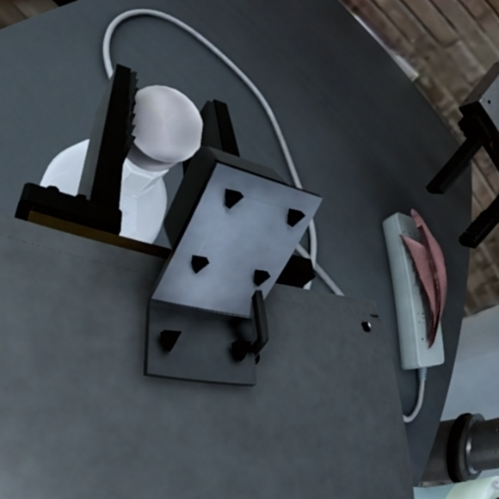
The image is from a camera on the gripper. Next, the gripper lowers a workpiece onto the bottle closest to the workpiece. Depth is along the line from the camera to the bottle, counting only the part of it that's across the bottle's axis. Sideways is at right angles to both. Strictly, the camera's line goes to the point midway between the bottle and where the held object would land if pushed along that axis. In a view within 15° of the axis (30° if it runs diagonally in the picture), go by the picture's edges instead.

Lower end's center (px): (151, 137)
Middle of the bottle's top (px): (144, 152)
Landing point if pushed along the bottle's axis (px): (146, 143)
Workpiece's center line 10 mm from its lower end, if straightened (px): (161, 125)
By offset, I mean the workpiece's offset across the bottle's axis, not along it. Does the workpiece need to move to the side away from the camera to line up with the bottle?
No
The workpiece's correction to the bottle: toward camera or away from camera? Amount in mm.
Toward camera, 5 mm.
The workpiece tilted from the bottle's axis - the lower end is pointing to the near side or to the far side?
Far side
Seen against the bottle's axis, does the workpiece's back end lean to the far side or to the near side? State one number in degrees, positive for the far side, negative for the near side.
-11
